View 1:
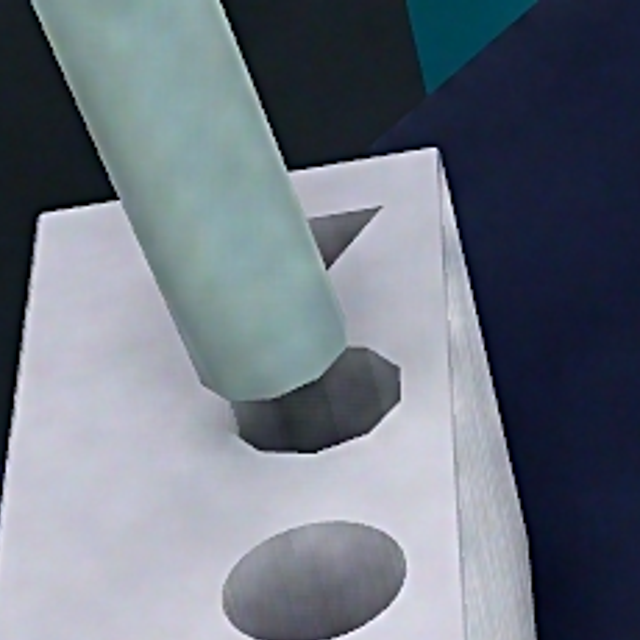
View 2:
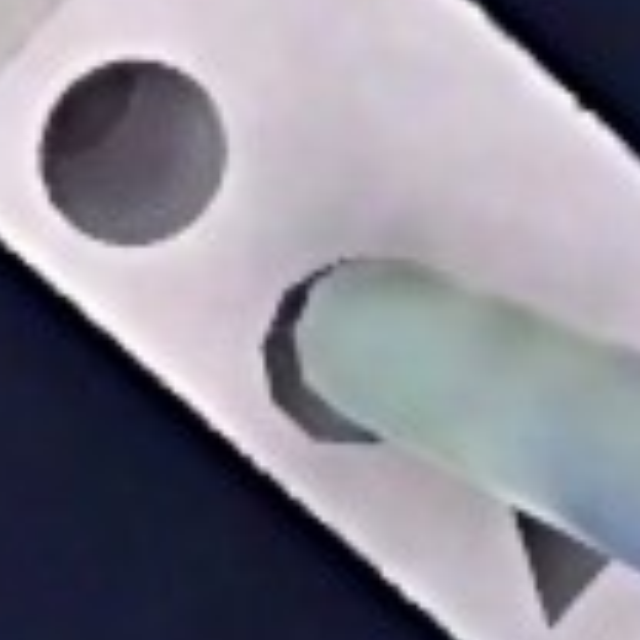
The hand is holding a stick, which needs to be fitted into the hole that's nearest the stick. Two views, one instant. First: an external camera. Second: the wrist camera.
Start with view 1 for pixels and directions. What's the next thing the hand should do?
Swing the stick's back end 5.9° right, pivoting on its leading end. Move the stick 2 mm right and 2 mm away from the camera. Then guide it straight in.
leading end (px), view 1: [274, 352]
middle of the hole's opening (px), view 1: [314, 398]
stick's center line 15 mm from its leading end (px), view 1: [211, 203]
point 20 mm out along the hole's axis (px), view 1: [259, 200]
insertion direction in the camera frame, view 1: [0.13, 0.75, 0.65]
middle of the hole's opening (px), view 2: [356, 352]
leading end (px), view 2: [374, 336]
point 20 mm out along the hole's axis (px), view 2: [419, 411]
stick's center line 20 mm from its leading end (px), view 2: [460, 375]
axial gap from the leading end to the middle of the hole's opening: 7 mm
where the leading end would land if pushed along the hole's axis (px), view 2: [353, 318]
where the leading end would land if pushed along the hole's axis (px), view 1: [292, 416]
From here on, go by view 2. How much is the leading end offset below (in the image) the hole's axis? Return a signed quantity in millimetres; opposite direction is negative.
-3
